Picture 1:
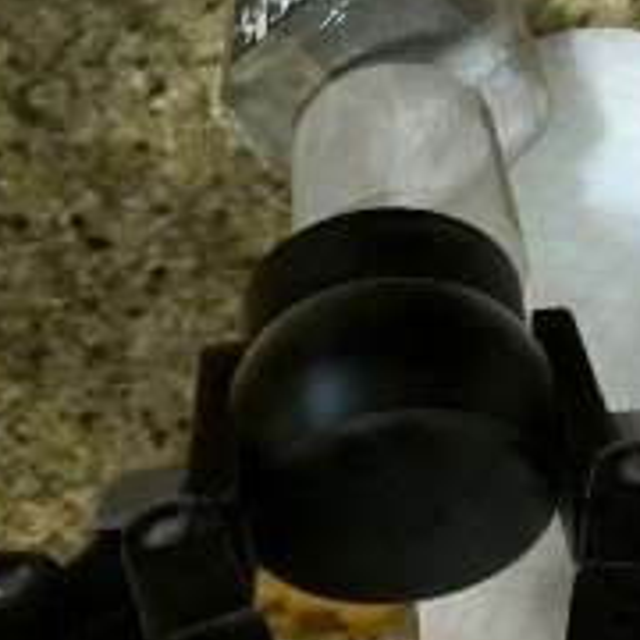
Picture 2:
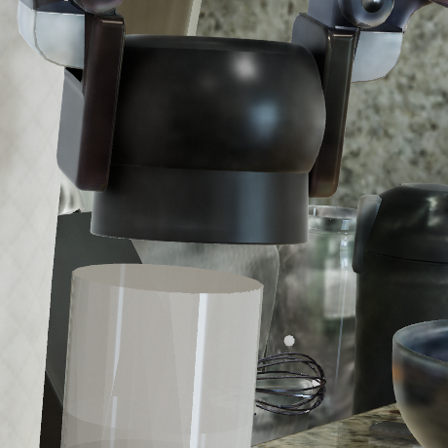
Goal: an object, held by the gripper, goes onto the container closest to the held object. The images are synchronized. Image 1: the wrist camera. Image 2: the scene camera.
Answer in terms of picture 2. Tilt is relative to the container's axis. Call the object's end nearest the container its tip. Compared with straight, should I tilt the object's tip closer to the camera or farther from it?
Farther from the camera.
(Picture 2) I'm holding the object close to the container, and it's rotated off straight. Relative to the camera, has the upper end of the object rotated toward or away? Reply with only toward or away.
away
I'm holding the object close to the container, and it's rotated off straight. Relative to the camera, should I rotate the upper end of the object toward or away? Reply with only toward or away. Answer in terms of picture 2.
toward
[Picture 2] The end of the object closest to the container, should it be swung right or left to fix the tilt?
It should be swung left.
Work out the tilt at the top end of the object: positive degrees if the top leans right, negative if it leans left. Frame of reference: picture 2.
-1.8°
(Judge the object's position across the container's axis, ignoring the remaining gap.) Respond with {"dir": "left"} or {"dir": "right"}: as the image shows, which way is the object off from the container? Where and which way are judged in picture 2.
{"dir": "right"}
